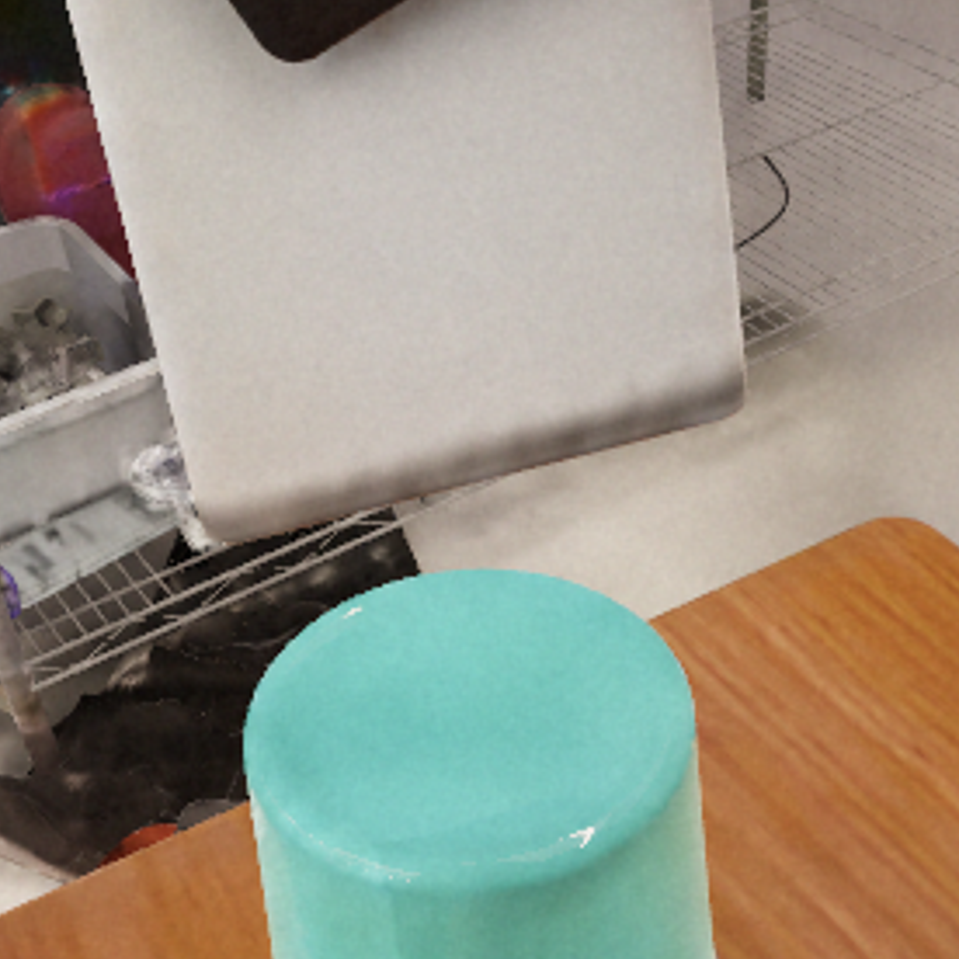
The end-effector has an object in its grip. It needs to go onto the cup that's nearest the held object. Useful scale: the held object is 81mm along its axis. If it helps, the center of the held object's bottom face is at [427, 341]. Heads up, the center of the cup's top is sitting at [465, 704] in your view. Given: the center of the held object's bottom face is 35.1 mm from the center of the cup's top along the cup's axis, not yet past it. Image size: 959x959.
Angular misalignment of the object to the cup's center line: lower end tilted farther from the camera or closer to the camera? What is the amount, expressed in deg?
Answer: Farther, 1 deg
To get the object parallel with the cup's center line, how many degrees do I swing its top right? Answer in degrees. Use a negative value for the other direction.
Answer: 3
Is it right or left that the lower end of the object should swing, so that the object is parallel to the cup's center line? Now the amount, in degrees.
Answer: Left, 3 deg
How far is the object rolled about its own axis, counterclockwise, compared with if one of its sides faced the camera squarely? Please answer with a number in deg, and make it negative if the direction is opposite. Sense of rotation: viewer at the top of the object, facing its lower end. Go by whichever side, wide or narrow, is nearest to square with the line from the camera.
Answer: 6
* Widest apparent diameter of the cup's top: 450 px
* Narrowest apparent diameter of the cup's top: 310 px
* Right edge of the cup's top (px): [690, 679]
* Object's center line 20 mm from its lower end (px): [375, 56]
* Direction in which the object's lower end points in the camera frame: [0.14, 0.68, 0.72]
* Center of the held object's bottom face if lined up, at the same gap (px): [424, 340]
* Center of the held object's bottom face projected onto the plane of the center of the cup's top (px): [468, 705]
